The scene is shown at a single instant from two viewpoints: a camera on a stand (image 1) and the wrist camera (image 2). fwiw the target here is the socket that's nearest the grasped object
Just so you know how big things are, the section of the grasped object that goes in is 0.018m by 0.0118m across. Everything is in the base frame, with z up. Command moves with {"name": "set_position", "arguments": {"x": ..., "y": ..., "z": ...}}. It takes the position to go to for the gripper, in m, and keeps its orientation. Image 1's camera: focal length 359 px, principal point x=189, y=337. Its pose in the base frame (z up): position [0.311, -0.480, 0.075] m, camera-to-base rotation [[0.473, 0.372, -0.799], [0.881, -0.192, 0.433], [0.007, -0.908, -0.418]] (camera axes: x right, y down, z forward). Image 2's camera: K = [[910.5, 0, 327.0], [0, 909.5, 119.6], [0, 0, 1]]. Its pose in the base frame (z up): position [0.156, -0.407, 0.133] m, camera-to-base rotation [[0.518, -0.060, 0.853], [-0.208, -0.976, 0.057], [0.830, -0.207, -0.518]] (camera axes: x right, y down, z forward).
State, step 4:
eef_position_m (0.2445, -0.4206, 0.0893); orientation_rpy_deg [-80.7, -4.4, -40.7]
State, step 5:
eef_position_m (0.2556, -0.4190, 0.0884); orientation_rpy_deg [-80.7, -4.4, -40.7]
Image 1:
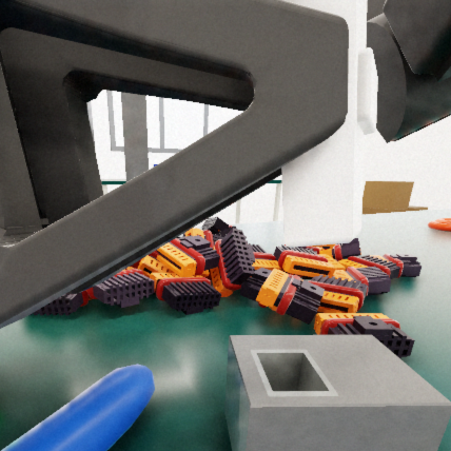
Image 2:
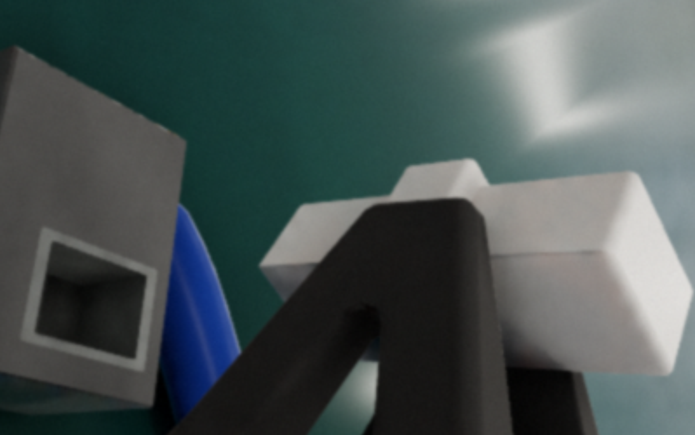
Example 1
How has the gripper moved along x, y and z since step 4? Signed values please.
(0.0111, 0.0016, -0.0009)
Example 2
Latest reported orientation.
[-80.7, -4.4, -40.7]
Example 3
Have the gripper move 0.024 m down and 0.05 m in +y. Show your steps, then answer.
Now at (0.2556, -0.4190, 0.0884)
Move by (0.0000, 0.0500, -0.0240)
x: 0.2556 + 0.0000 = 0.2556
y: -0.4190 + 0.0500 = -0.3690
z: 0.0884 - 0.0240 = 0.0644
Answer: {"name": "set_position", "arguments": {"x": 0.2556, "y": -0.3690, "z": 0.0644}}
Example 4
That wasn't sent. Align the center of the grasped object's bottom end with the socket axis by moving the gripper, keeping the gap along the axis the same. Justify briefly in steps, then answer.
Now at (0.2556, -0.4190, 0.0884)
Move by (-0.0068, 0.0024, 0.0000)
x: 0.2556 - 0.0068 = 0.2488
y: -0.4190 + 0.0024 = -0.4166
z: 0.0884 + 0.0000 = 0.0884
Answer: {"name": "set_position", "arguments": {"x": 0.2488, "y": -0.4166, "z": 0.0884}}
